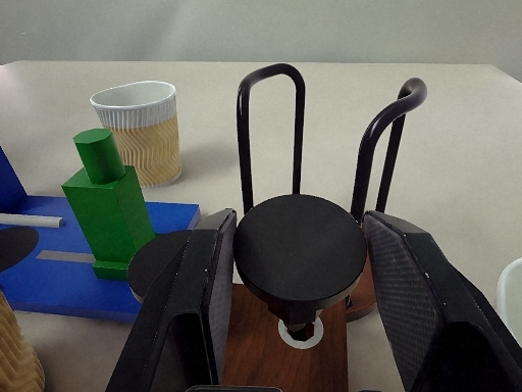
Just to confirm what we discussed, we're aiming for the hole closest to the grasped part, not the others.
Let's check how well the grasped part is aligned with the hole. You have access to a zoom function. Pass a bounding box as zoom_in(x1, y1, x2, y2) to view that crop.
zoom_in(230, 220, 360, 350)
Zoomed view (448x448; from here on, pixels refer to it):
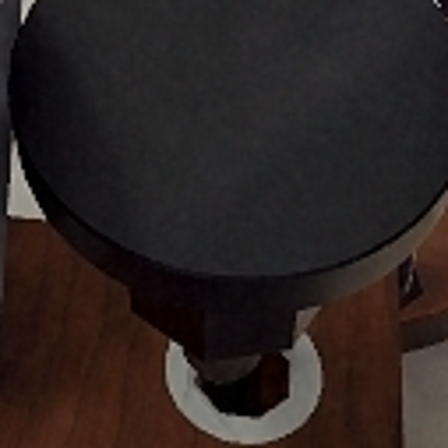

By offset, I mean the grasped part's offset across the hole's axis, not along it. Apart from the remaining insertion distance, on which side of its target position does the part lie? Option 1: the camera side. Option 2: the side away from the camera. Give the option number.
1

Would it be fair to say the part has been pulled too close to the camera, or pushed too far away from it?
pulled

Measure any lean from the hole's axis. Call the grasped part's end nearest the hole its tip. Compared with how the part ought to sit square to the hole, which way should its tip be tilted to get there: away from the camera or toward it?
Toward it

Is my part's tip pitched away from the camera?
Yes.

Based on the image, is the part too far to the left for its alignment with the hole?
Yes

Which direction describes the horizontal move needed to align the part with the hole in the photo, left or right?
Right

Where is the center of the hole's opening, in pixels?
(243, 369)

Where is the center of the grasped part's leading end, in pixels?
(220, 354)

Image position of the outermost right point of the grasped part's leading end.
(254, 358)

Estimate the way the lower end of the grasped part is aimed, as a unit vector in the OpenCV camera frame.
[0.05, 0.71, 0.70]

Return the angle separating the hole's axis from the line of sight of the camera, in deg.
33°

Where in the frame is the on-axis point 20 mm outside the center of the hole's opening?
(248, 270)

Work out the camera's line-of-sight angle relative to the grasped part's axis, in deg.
24°

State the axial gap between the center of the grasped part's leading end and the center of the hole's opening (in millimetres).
6.9 mm

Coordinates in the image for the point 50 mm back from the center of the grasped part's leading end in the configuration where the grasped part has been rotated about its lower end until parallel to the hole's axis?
(231, 51)

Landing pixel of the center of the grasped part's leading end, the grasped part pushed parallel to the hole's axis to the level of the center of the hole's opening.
(219, 386)
